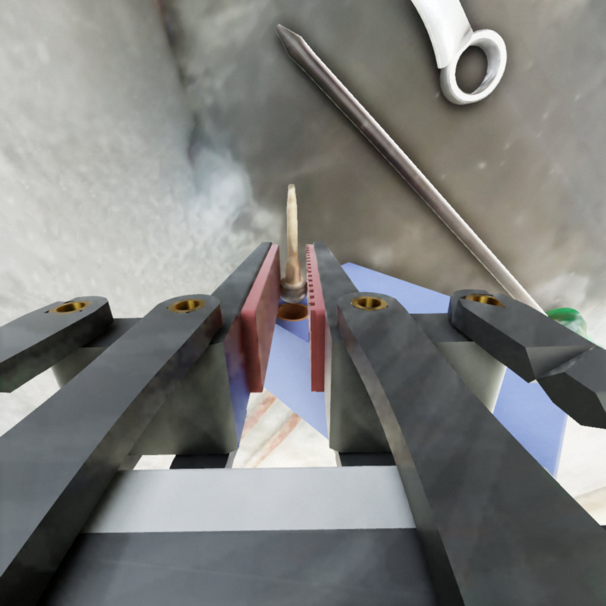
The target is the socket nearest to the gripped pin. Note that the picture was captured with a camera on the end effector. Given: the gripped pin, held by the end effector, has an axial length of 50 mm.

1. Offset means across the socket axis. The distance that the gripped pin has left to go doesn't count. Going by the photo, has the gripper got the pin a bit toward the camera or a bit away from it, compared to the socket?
A bit away from the camera, 4.9 mm.
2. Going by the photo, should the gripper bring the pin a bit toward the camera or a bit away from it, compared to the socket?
A bit toward the camera, 4.9 mm.
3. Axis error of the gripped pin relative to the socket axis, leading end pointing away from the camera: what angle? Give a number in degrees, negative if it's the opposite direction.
11.2
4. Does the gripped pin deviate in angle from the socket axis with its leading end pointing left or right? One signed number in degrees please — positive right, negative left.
1.6
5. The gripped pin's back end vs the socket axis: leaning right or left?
Left
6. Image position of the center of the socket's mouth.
(292, 311)
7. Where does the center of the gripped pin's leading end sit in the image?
(293, 298)
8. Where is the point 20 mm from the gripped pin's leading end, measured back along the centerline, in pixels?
(292, 260)
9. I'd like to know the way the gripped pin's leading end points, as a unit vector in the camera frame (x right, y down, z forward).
[-0.01, 0.76, 0.65]
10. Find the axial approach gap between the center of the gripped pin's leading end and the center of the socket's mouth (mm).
3.9
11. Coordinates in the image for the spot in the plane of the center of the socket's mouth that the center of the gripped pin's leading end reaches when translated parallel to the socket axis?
(293, 306)
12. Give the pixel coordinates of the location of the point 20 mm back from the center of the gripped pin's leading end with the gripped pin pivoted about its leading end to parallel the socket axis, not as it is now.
(294, 256)
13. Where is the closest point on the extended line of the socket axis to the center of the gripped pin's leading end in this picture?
(292, 304)
